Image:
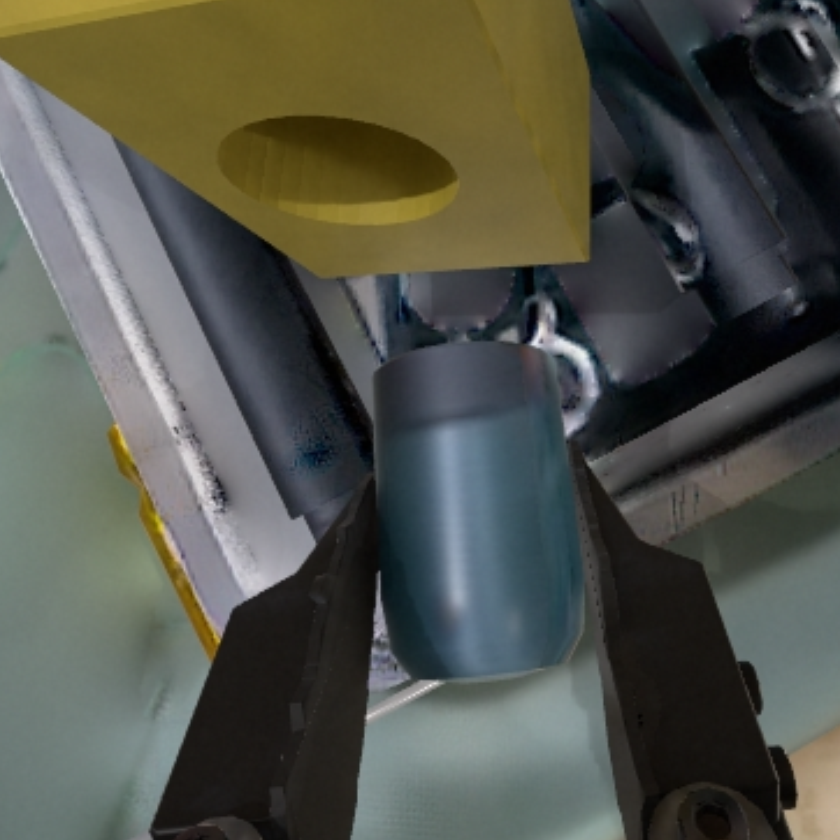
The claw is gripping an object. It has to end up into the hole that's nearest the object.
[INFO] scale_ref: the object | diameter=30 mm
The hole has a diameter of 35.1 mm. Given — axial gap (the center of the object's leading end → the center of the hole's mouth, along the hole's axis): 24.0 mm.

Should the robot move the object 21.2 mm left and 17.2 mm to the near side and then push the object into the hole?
Not yet. Tilt the object's rear end 7° left and 5° to the far side, pivoting on its leading end. Then make that move, and guide it straight in.
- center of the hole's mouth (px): (340, 178)
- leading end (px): (463, 369)
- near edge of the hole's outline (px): (333, 116)
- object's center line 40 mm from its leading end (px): (487, 634)
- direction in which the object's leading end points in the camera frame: [-0.10, -0.93, 0.36]
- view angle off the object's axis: 74°
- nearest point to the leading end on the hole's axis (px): (324, 334)
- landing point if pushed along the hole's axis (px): (470, 233)
